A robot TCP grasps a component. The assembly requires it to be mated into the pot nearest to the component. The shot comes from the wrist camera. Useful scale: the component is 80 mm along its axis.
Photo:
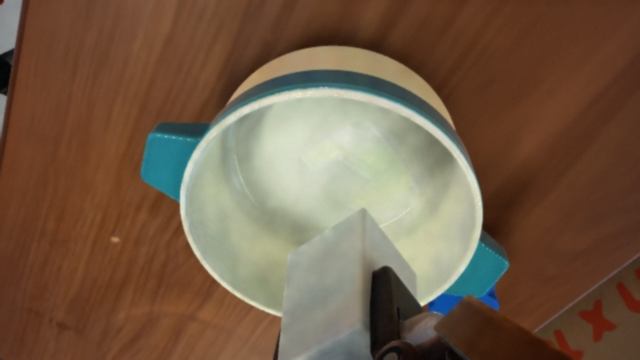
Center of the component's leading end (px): (352, 264)
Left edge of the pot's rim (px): (185, 216)
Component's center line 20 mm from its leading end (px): (351, 296)

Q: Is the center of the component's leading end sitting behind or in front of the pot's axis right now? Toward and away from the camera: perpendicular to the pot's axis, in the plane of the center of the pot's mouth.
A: In front

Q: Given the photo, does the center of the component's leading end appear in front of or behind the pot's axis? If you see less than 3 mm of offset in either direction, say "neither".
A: neither

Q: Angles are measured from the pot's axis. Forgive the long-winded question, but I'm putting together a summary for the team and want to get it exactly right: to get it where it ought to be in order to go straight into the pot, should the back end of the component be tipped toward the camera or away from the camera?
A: Away

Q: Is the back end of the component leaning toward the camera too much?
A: Yes
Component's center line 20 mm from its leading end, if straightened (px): (350, 305)
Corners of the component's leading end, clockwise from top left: (286, 253), (364, 205), (418, 275), (341, 316)
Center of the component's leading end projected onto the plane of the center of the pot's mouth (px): (354, 230)
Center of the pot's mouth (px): (326, 229)
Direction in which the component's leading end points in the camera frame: [0.07, -0.39, 0.92]
